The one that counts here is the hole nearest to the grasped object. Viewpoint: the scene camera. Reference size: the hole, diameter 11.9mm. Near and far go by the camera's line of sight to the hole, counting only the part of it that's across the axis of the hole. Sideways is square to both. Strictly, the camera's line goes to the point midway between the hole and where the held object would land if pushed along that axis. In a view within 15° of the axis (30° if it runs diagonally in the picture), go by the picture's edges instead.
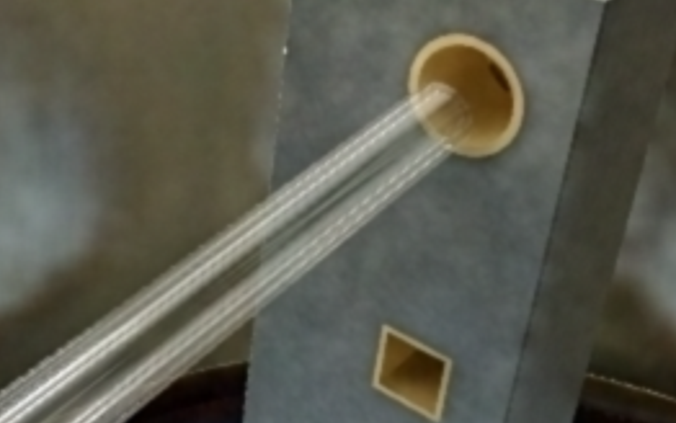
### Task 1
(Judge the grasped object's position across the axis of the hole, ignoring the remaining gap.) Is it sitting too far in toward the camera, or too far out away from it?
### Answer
Too far out away from it
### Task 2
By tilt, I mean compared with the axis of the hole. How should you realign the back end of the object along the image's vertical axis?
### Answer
Tilt it up
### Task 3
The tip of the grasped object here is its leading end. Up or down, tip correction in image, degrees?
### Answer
Down 4°
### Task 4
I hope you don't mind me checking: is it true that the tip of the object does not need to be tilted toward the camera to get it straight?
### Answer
Yes
